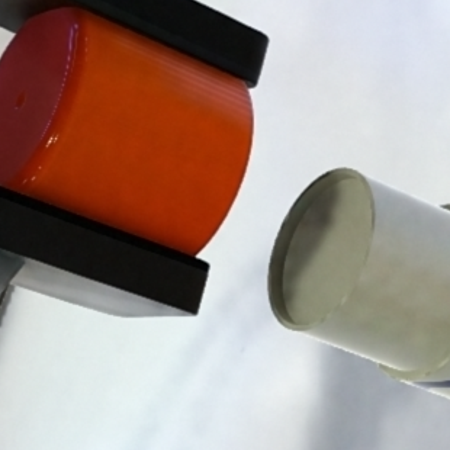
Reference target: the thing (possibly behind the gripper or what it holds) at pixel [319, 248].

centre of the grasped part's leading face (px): (191, 172)
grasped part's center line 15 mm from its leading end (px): (89, 129)
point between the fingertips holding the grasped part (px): (201, 179)
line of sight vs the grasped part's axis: 63°
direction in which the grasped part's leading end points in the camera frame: [0.75, 0.32, 0.58]
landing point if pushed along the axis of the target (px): (340, 233)
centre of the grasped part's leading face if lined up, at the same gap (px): (171, 189)

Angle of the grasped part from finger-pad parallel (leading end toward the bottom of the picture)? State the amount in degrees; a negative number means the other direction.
1

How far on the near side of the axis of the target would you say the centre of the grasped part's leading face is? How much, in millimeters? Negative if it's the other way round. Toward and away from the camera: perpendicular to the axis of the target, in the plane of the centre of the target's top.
3

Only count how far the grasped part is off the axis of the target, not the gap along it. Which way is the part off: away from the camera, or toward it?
toward
